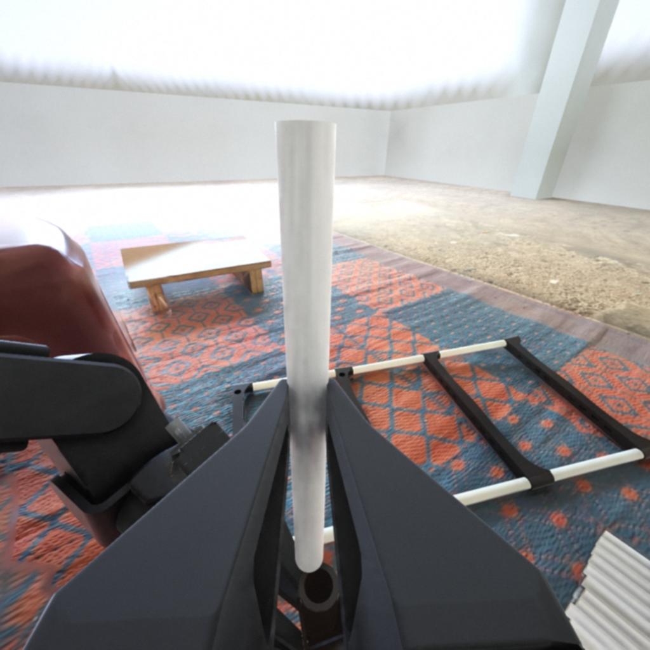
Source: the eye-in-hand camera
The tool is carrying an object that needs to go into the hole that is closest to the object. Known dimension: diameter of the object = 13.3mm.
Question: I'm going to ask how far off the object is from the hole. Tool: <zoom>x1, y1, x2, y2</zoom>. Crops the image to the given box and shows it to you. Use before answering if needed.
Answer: <zoom>230, 500, 370, 640</zoom>
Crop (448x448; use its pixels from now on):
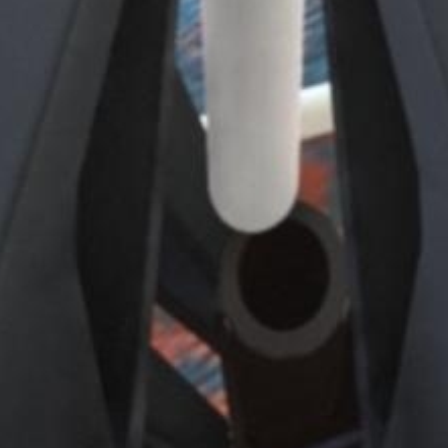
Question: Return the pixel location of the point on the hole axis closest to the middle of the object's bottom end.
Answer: [284, 252]
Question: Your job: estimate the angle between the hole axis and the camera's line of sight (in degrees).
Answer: 21°
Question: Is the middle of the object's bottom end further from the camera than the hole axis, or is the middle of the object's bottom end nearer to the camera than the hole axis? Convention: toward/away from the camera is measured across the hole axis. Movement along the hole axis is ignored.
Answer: further
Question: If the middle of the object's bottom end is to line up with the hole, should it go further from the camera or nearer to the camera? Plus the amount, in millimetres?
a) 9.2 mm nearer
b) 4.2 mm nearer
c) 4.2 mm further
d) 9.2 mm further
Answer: a
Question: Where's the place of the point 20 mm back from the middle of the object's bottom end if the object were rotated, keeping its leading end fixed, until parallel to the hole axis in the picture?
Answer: [252, 108]
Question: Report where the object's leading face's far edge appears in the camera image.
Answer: [253, 132]
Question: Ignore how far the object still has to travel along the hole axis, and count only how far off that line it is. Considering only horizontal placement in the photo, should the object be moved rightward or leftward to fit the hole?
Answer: It should be moved rightward.
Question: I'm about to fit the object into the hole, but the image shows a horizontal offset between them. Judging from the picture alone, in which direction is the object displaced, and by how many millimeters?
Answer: Left, 4.4 mm.
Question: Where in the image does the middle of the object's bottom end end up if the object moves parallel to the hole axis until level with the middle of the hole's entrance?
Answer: [254, 201]
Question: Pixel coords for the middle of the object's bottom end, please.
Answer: [253, 180]
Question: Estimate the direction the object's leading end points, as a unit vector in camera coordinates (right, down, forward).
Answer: [-0.02, 0.88, 0.47]
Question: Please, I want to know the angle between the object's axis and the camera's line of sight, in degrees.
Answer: 26°
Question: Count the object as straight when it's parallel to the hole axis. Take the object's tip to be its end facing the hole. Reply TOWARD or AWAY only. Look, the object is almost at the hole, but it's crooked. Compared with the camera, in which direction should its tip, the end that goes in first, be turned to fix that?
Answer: AWAY
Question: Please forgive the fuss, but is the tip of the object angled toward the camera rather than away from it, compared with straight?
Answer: Yes
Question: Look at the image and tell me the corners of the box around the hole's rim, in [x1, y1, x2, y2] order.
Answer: [237, 218, 329, 331]
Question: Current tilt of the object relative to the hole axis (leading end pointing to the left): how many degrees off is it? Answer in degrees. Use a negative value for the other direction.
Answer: 0
